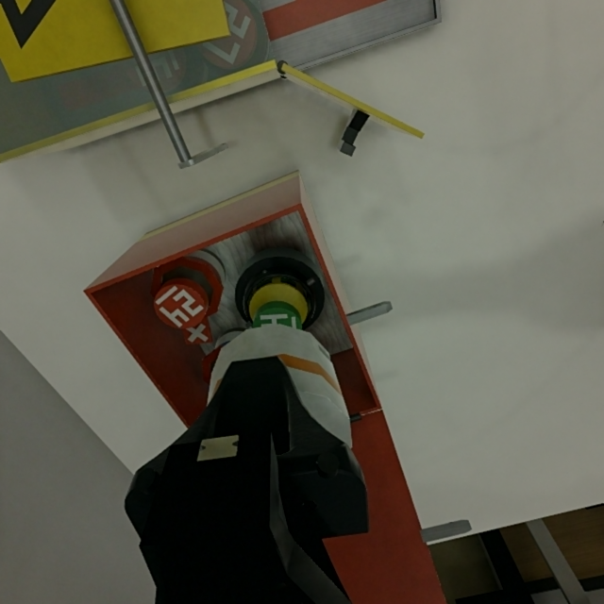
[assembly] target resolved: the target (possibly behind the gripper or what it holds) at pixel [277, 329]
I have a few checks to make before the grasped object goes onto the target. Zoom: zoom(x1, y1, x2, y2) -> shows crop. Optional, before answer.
zoom(170, 270, 370, 470)
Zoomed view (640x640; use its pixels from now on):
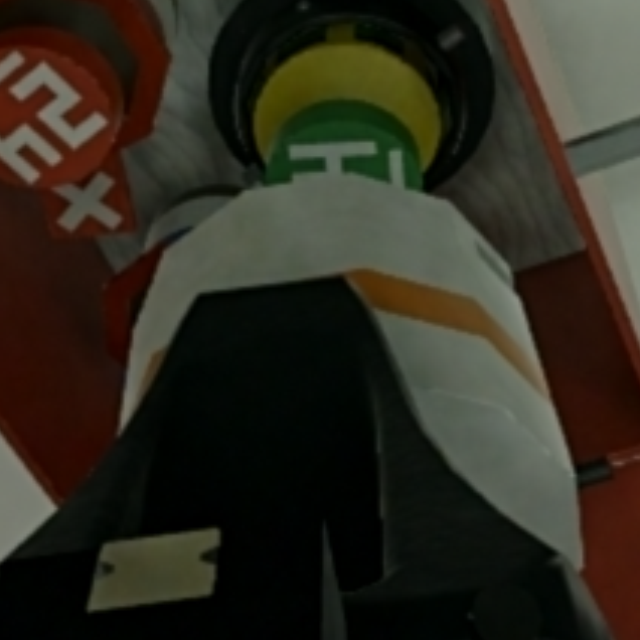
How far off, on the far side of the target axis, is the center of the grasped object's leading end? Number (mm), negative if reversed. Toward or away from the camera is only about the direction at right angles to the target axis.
-4.1
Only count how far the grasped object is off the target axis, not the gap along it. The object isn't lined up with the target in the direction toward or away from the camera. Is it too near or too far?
Too near
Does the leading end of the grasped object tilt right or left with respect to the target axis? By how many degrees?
left, 6°
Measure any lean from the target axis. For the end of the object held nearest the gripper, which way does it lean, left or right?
right
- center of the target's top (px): [342, 190]
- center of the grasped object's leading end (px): [330, 336]
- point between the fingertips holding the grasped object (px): [335, 500]
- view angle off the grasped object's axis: 38°
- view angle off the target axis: 33°
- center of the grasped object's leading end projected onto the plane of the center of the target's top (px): [341, 173]
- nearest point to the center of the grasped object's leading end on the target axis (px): [332, 356]
